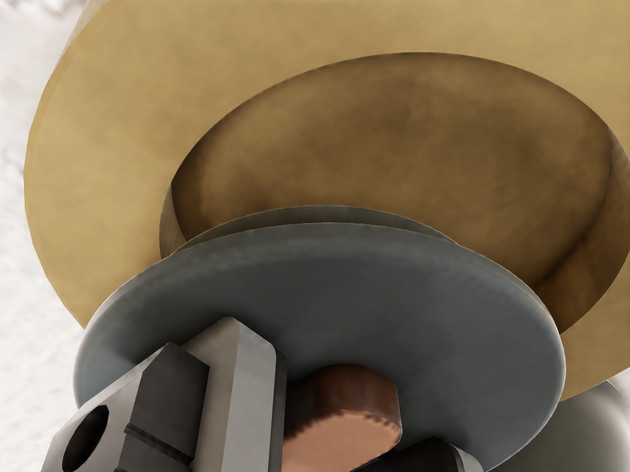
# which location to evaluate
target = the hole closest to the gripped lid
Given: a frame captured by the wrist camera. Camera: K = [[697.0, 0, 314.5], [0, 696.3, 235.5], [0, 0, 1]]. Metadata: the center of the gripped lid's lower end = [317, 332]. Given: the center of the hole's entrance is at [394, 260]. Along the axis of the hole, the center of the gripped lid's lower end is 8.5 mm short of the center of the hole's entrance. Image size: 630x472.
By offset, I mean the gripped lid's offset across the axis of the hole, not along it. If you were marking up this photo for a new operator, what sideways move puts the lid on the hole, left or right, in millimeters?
Right, 11.4 mm

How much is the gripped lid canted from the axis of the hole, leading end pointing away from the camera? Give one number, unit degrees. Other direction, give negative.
-1

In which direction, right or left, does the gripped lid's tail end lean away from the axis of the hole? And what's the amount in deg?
Right, 1°

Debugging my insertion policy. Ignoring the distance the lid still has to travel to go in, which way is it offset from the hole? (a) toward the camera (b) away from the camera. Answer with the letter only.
b
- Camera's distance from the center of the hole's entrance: 10.0 cm
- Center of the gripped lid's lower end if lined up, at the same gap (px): [399, 306]
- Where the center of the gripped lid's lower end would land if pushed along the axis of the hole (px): [317, 286]
